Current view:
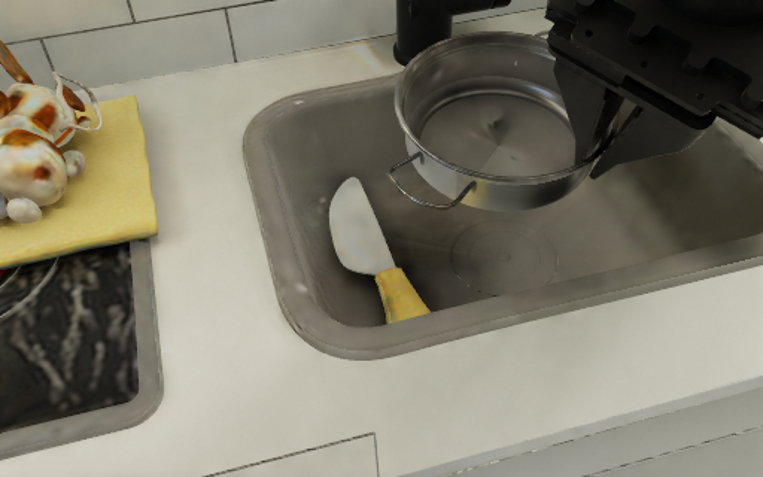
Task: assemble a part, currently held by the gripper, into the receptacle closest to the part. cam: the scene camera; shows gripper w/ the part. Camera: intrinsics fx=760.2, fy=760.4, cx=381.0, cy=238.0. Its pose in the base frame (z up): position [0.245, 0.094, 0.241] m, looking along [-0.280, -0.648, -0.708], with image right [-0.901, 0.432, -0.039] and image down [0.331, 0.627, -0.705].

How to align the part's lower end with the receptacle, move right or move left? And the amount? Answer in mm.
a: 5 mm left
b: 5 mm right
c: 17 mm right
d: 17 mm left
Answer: b
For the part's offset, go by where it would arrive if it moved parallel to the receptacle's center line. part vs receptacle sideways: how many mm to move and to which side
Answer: 5 mm, right
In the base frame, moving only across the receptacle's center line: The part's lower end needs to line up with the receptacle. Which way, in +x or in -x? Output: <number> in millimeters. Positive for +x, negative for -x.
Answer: -7
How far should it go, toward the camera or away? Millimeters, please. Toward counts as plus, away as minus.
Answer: -5 mm
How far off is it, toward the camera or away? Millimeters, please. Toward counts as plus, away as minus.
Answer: +5 mm
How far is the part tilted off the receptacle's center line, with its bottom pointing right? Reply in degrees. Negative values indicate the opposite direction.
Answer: -3.1
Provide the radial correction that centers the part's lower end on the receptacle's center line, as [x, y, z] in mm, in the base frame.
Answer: [-6.7, -1.0, 0.0]
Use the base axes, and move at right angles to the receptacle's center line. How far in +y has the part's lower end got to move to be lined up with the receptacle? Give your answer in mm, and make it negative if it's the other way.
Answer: -1
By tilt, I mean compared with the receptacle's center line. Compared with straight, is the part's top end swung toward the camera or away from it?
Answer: The top end is swung toward the camera.
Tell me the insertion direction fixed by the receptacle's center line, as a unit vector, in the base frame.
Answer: [0.00, 0.00, -1.00]
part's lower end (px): (498, 147)
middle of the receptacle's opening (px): (507, 157)
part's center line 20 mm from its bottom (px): (503, 115)
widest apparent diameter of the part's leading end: 176 px
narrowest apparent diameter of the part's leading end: 121 px
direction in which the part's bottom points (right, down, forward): [0.00, 0.63, 0.78]
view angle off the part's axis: 46.6 degrees
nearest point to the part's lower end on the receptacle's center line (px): (509, 142)
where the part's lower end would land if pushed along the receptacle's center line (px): (496, 162)
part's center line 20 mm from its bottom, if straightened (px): (501, 112)
